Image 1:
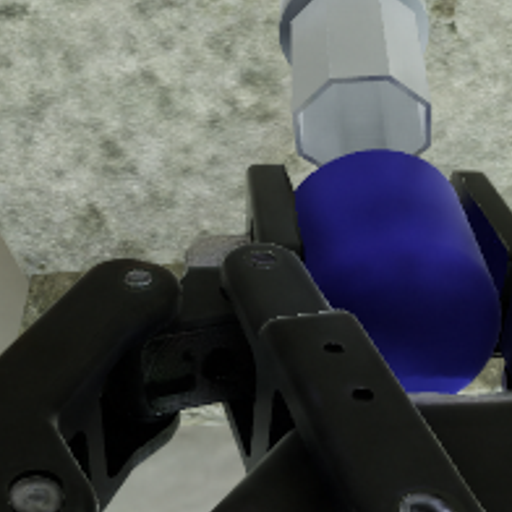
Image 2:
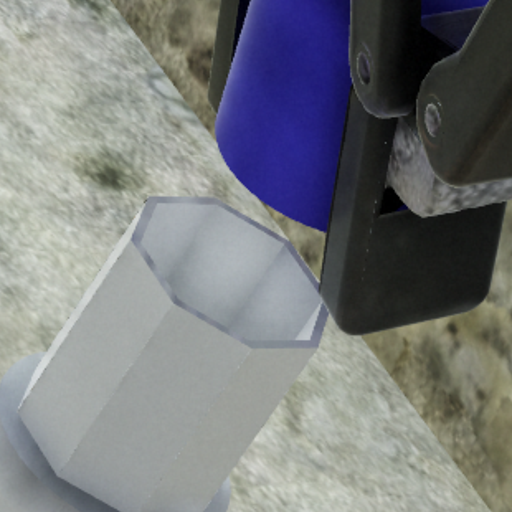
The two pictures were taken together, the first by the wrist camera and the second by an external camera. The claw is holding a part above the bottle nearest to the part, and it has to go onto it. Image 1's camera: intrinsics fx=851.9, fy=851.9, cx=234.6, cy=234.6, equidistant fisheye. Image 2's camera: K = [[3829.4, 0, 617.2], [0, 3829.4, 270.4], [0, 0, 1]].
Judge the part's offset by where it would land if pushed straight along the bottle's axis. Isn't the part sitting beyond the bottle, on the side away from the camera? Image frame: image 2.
Yes
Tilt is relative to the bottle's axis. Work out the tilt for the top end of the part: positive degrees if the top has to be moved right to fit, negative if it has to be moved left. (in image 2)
+14°
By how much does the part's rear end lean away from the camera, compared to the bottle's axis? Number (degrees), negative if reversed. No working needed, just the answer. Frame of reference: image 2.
-8
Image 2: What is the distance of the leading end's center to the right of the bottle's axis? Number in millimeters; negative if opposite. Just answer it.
4
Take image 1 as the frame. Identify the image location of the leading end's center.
(371, 231)
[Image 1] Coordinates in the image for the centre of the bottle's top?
(362, 130)
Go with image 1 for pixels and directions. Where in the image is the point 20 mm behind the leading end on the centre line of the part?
(388, 295)
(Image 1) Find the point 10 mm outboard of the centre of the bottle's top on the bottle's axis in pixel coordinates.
(365, 164)
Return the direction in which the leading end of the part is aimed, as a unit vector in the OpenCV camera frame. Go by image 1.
[-0.02, -0.56, 0.83]
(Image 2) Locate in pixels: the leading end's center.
(350, 152)
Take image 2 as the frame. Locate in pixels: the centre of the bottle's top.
(233, 271)
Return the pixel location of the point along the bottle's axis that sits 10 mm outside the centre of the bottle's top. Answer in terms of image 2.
(270, 216)
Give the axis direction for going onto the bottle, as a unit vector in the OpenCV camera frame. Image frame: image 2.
[-0.52, 0.71, 0.47]
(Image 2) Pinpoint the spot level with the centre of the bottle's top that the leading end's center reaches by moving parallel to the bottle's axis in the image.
(272, 269)
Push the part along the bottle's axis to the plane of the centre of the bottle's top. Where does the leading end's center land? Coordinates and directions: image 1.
(364, 154)
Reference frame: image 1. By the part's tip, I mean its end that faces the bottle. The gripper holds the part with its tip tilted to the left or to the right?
The tip is tilted to the left.
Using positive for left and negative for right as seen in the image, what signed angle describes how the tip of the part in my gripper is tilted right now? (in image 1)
6°
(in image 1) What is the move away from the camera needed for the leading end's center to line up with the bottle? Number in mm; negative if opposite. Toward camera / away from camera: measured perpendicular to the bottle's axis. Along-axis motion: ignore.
-7
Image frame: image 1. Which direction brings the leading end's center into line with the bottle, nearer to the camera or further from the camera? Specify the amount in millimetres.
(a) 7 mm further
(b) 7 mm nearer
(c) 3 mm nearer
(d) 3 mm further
b
